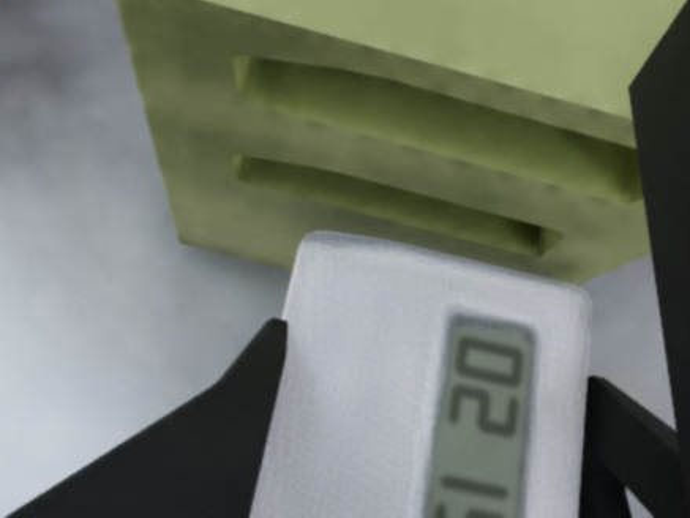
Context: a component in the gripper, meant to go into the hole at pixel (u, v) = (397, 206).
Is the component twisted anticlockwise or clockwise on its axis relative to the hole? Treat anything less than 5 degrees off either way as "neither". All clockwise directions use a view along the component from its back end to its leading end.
neither

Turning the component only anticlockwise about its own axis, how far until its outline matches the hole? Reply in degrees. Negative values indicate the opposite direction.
0

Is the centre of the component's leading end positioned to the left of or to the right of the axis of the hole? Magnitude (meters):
0.010 m right

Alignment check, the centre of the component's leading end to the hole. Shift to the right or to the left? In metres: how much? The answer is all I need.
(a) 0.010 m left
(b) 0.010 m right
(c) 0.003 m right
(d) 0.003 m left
a

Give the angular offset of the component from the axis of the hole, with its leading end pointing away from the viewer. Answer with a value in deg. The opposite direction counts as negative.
4

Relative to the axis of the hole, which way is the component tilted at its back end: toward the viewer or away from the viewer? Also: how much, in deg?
4 degrees toward

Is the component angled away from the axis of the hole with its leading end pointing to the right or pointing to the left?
left

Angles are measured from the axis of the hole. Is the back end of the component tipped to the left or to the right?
right

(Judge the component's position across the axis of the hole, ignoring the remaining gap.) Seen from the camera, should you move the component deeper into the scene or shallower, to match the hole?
Shallower

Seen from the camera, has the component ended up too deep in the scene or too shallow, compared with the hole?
Too deep

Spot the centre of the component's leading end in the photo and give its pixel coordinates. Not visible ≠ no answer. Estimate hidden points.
(446, 265)

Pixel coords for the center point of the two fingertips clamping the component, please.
(428, 377)

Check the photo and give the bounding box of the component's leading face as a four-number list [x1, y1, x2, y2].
[306, 226, 586, 303]

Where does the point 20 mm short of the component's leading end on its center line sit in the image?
(429, 376)

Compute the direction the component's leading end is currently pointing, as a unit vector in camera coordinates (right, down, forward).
[0.17, -0.88, 0.43]

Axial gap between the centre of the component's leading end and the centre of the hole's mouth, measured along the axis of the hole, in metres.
0.003 m

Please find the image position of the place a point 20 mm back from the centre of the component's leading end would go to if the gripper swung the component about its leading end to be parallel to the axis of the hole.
(425, 377)

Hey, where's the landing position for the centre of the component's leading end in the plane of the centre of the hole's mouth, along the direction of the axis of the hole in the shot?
(449, 246)

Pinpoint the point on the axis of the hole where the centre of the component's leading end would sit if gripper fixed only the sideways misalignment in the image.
(393, 226)
